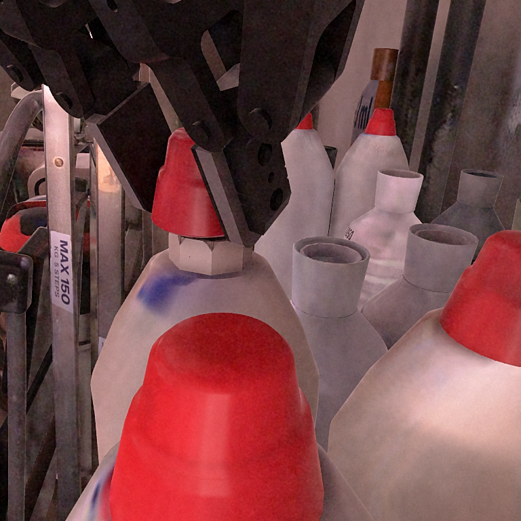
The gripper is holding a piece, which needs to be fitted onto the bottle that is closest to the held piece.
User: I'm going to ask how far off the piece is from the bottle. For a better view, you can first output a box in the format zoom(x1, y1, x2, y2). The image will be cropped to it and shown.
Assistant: zoom(130, 130, 290, 290)
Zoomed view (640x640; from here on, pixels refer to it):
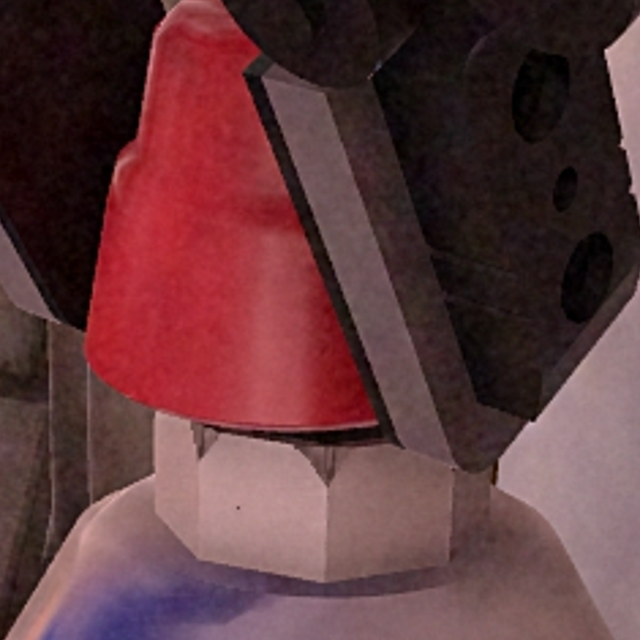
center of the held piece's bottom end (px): (301, 349)
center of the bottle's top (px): (326, 390)
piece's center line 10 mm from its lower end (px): (299, 232)
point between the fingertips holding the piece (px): (288, 261)
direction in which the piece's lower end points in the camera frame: [-0.03, 0.89, 0.45]
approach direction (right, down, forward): [-0.07, 0.92, 0.38]
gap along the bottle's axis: 5 mm
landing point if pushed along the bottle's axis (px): (300, 401)
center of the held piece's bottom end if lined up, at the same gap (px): (328, 339)

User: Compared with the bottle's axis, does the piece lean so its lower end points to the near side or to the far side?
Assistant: far side

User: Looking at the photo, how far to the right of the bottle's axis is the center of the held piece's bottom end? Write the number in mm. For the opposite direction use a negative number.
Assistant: -2

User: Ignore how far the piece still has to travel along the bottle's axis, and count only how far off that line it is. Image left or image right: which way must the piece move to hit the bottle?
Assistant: Image right

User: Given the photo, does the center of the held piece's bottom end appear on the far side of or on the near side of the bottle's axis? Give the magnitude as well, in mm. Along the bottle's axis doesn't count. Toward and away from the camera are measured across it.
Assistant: near side, 3 mm
